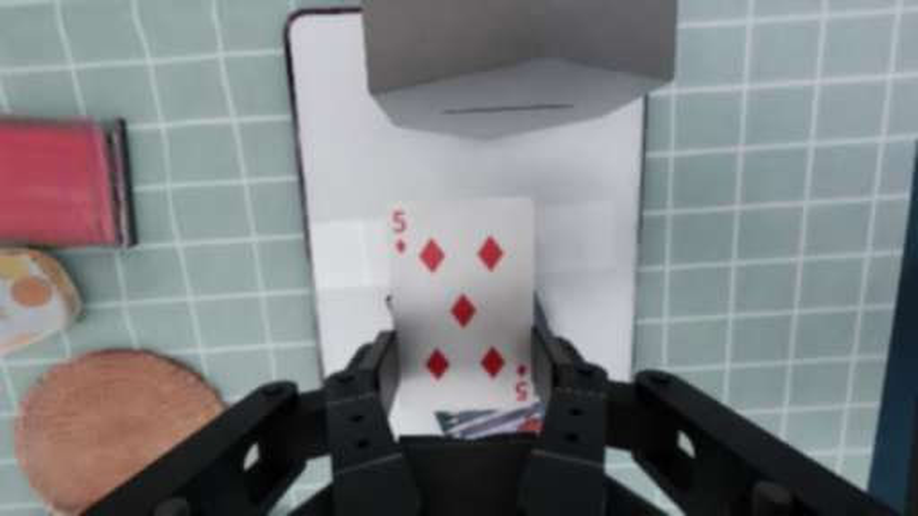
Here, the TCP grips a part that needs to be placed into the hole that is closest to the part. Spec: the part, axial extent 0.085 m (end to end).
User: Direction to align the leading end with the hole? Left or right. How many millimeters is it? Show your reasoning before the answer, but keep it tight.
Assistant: Leading end at (459, 198), hole at (508, 108)
Gap along the axis ≈ 34.6 mm
Pushed straight in, it lands at (454, 99)
Its miss has a component of 53.9 px left
Scale that way ≈ 2.66 px/mm
Offset = 53.9 / 2.66 = 20.3 mm
So: Right, 20.3 mm

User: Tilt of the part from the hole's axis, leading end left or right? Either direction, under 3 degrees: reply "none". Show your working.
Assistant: Leading end at (459, 198)
50 mm back along its center line: (463, 327)
If it were straight, that would be at (465, 328)
The difference has a component of 2.1 px left
At about 2.56 px/mm, that's 2.1 / 2.56 = 0.8 mm
Its tail end leans asin(0.8 / 50) = 1° that way, so its leading end points right
So: none

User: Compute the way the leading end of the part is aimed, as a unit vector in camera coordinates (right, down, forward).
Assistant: [-0.03, -0.98, -0.18]

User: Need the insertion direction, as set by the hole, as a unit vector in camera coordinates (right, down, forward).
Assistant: [-0.05, -0.99, -0.16]

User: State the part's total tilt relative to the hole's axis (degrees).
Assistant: 2 degrees
